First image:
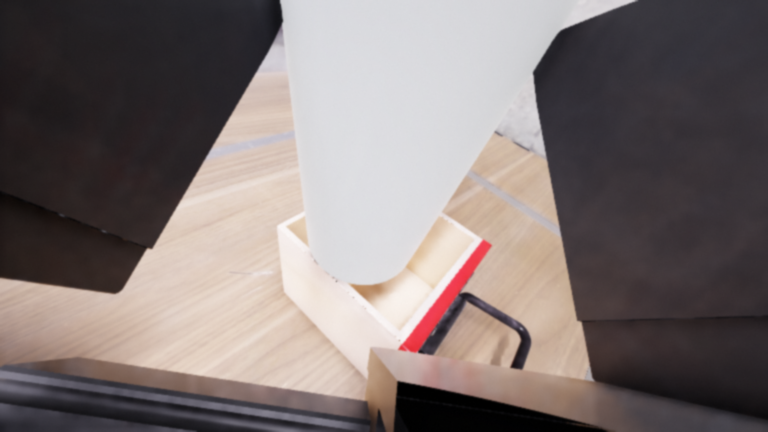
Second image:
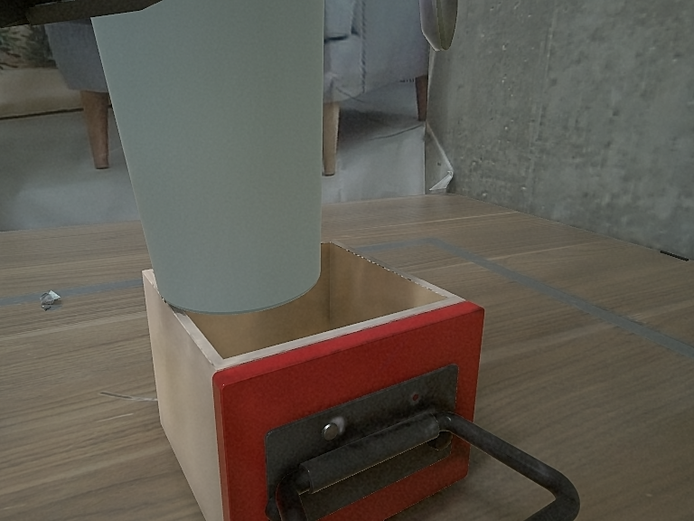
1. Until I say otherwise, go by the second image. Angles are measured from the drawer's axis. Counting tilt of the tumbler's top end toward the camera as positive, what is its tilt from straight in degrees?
4°

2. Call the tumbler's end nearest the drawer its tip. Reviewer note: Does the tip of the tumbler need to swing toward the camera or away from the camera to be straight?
The tip needs to swing 4° toward the camera.

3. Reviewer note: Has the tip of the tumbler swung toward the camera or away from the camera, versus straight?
The tip has swung 4° away from the camera.

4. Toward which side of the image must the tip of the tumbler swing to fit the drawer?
Left

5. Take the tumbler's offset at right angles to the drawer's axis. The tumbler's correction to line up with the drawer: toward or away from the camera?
Away

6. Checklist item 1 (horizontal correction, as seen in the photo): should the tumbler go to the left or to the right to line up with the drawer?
Right

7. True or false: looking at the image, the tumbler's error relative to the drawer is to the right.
False
